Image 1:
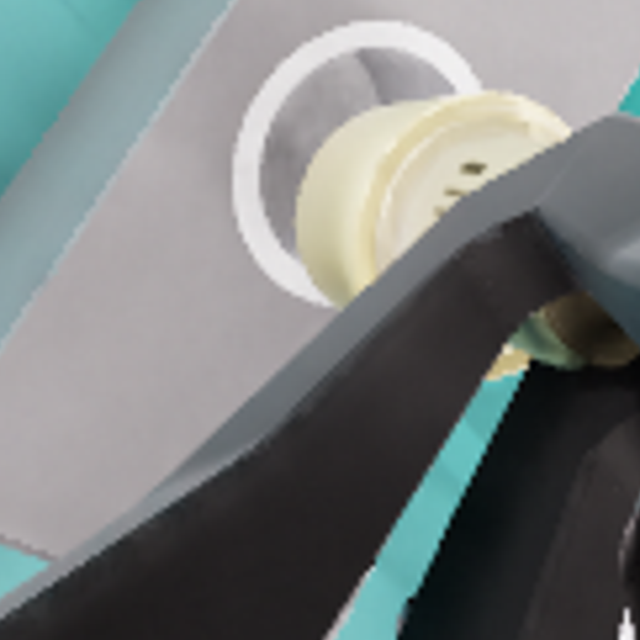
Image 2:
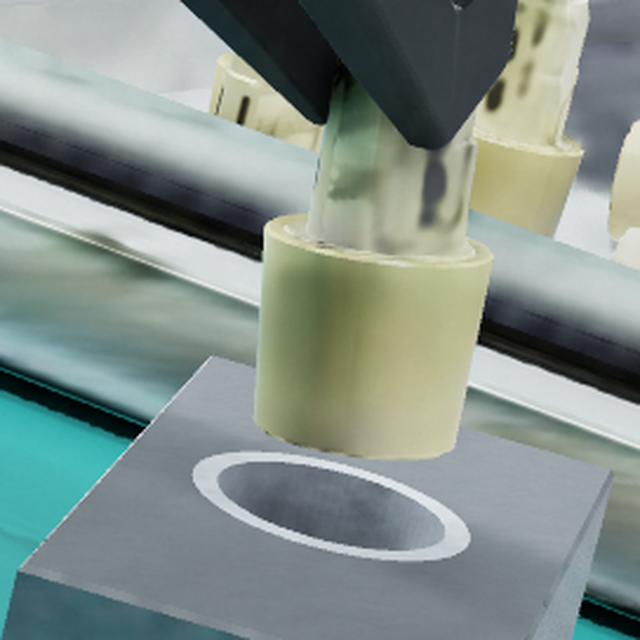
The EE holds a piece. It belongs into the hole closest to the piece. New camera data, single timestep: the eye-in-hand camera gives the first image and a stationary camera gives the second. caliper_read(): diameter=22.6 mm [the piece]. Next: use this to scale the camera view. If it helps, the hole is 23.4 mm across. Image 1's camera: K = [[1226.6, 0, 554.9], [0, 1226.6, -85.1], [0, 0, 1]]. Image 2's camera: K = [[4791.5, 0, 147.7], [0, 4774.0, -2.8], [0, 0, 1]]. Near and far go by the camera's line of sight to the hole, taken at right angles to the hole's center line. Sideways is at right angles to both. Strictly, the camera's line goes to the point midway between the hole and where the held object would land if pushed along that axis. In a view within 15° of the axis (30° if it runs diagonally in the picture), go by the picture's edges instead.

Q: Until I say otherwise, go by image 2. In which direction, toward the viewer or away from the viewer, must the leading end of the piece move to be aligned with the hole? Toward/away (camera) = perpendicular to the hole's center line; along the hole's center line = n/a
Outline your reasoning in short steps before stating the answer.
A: Image 2: leading end at [353, 434], hole at [331, 505]
Image 1: leading end at [397, 211], hole at [371, 163]
Let g be the gap along the axis, d the offset away from image 2's camera, and s the offset to the right in image 2
s ≈ 0.5 mm
In image 2 it looks 7.1 mm out along the axis: 0.95 g + 0.3 d = 7.1
In image 1 it looks 3.3 mm across the axis (down is positive): -1.0 d + 0.06 s = 3.3
Solving: g = 8.5 mm, d = -3.3 mm
Final answer: away

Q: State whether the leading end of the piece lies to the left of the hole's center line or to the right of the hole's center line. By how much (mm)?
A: right, 0.5 mm

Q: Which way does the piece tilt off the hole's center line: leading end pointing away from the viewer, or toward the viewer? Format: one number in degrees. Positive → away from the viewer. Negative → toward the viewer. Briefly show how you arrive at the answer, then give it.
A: If it were straight, the piece would be seen about 74° from end-on
It's seen about 77° from end-on
Its back end leans 77 - 74 = 3° away from the viewer, so its leading end points toward the viewer
Final answer: -3

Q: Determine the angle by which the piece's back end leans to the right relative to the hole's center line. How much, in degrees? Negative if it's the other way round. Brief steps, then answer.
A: Leading end at [353, 434]
20 mm back along its center line: [380, 233]
If it were straight, that would be at [401, 240]
The difference has a component of 22.8 px to the left
At about 10.43 px/mm, that's 22.8 / 10.43 = 2.2 mm
Its back end leans asin(2.2 / 20) = 6° that way, so its leading end points to the right
Final answer: -6
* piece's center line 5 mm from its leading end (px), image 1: [417, 217]
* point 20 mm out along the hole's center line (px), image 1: [466, 200]
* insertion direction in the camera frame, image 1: [-0.54, 0.01, 0.84]
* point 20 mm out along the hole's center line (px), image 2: [378, 313]
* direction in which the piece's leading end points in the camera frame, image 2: [-0.12, 0.98, 0.14]
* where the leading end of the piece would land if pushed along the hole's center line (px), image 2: [333, 515]
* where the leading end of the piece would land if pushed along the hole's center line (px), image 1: [360, 195]

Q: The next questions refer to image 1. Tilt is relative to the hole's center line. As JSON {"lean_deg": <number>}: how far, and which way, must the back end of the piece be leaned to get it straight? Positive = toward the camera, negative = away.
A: {"lean_deg": -6}
